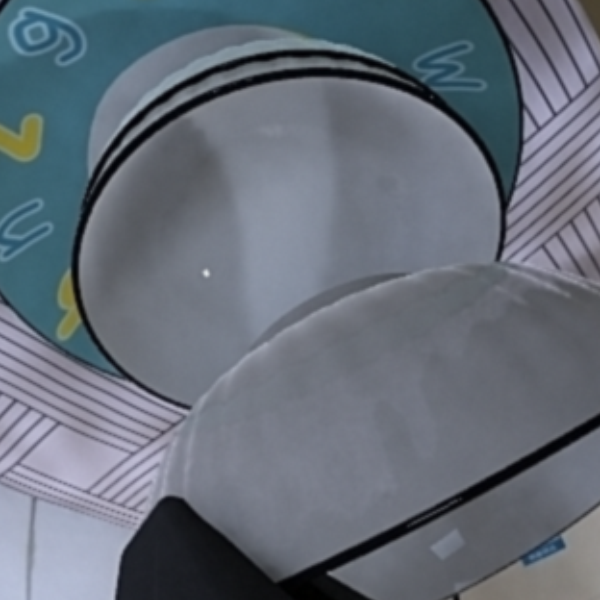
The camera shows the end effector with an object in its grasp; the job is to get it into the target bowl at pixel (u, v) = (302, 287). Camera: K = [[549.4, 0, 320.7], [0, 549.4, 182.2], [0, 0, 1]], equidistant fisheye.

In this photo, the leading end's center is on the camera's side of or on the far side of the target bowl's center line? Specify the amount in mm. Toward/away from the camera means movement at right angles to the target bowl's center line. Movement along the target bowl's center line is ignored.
Far side, 5.0 mm
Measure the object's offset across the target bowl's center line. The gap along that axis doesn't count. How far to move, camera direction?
5.0 mm toward the camera.
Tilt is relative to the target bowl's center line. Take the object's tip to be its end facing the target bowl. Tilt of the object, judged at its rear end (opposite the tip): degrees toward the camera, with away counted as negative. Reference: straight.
-7°
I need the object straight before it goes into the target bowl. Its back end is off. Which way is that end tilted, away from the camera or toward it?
Away from the camera.
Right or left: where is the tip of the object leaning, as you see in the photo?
left
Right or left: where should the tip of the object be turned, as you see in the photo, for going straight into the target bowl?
right
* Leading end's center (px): (349, 358)
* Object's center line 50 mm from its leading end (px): (450, 546)
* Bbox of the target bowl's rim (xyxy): [78, 77, 501, 417]
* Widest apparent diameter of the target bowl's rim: 430 px
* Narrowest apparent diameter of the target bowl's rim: 329 px
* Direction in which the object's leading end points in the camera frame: [-0.36, -0.56, 0.75]
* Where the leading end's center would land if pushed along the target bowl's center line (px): (325, 294)
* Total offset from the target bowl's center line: 7.2 mm
